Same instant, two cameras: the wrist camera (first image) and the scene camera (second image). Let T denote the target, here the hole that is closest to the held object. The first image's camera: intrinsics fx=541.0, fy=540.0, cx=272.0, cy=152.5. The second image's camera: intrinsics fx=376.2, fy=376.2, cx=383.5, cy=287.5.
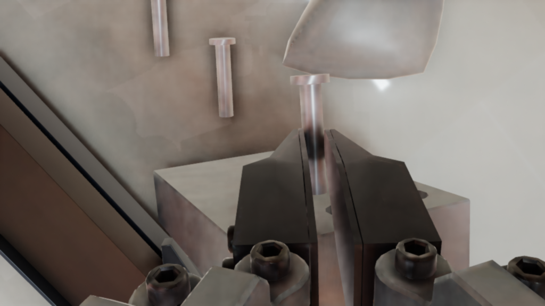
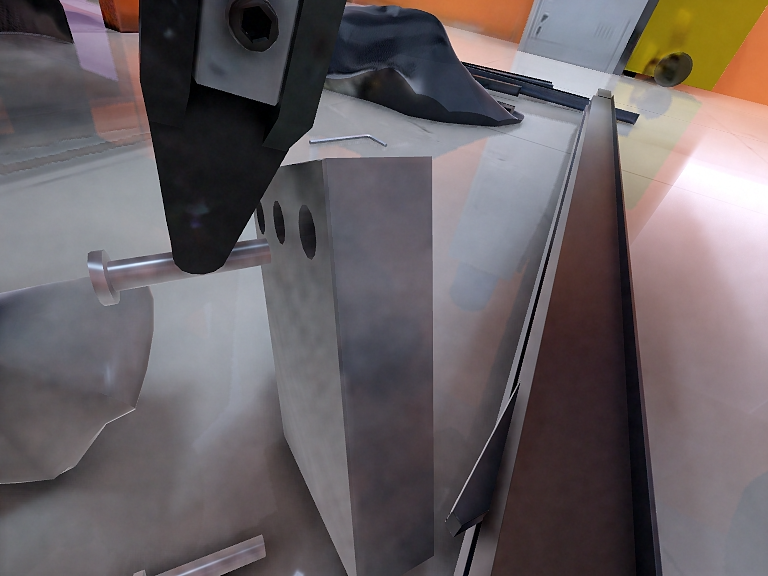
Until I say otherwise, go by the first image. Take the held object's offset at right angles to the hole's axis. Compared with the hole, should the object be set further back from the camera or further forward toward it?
Further forward
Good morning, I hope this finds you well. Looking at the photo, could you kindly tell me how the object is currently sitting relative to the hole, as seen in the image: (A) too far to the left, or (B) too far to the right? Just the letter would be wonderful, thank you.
A
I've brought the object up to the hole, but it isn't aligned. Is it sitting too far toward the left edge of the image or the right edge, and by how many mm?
The left edge, 7.0 mm
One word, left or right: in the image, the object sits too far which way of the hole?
left
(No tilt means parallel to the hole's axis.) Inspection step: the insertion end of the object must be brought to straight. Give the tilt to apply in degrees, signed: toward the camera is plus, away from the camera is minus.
-3°
